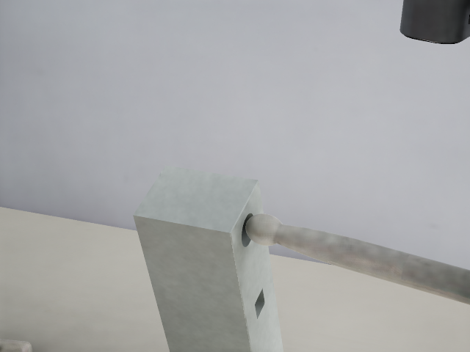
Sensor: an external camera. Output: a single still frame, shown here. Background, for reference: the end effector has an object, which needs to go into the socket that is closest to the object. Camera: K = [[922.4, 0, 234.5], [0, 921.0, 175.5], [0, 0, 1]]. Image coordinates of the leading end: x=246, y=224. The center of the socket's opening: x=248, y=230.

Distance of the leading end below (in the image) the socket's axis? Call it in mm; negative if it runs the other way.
-2

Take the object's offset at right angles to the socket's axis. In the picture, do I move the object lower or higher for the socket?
Move it lower in the picture.

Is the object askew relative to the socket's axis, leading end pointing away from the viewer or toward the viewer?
Away

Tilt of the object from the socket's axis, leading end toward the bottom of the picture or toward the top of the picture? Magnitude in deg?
5.2° up

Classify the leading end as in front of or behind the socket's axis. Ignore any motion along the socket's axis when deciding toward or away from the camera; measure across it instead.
In front
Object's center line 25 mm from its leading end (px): x=295, y=238
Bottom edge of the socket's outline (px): x=244, y=247
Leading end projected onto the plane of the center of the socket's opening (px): x=245, y=224
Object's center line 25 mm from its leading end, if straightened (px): x=297, y=233
